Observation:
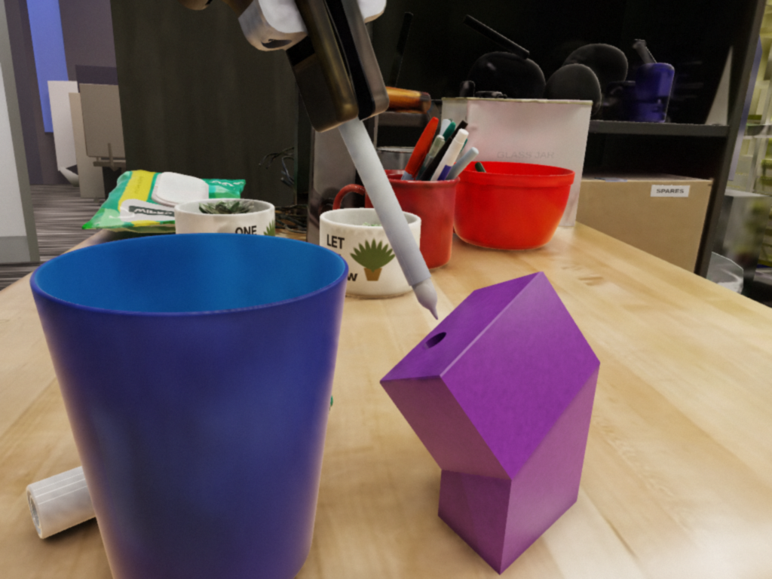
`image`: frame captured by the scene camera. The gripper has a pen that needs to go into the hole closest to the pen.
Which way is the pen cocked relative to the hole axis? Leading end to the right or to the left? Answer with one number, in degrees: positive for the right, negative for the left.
-10
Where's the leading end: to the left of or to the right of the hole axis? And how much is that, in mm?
5.0 mm right
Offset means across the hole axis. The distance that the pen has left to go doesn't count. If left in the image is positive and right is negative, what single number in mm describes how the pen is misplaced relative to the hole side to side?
-5.0 mm
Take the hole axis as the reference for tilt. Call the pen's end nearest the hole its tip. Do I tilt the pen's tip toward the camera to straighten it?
No.
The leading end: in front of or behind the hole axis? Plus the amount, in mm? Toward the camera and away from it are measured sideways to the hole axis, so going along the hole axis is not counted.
4.9 mm in front
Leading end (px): (437, 319)
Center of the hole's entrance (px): (433, 340)
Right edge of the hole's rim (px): (446, 332)
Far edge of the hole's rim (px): (431, 337)
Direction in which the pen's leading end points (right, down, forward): [0.41, 0.91, 0.06]
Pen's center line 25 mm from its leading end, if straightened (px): (395, 257)
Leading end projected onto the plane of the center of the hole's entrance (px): (448, 336)
